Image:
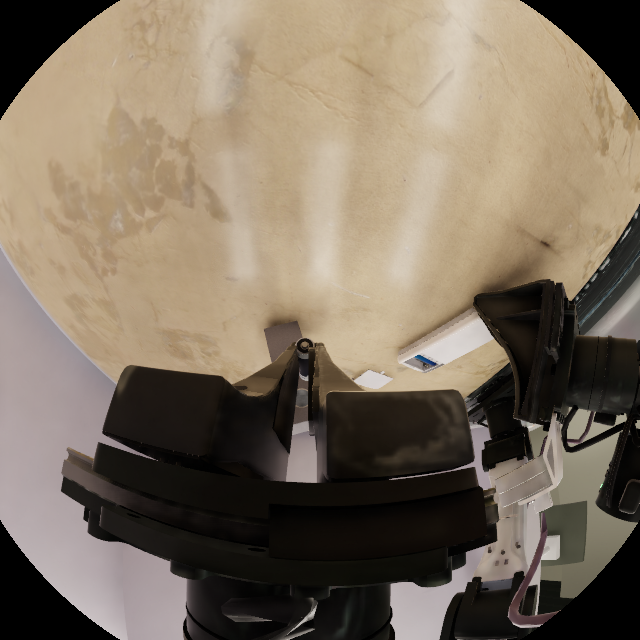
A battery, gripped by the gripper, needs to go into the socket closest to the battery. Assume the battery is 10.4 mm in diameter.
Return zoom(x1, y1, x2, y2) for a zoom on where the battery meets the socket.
zoom(260, 330, 360, 430)
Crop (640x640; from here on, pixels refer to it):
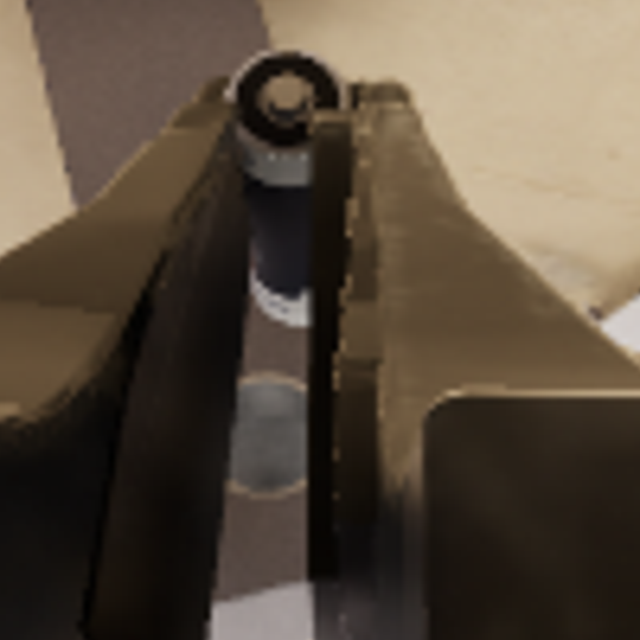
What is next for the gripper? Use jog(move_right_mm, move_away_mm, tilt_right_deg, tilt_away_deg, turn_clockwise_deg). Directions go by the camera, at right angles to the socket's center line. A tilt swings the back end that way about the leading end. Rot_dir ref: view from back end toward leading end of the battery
jog(-6.2, -4.2, 0, 5, 0)
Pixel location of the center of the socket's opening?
(266, 435)
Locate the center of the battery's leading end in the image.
(302, 282)
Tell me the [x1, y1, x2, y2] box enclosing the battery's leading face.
[252, 236, 351, 328]
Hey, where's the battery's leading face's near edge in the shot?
(308, 328)
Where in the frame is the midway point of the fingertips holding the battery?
(290, 94)
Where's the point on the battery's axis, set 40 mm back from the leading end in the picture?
(288, 112)
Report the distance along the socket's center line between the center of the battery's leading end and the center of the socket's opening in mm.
32.4 mm
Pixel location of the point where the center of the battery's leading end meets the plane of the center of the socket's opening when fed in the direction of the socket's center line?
(312, 397)
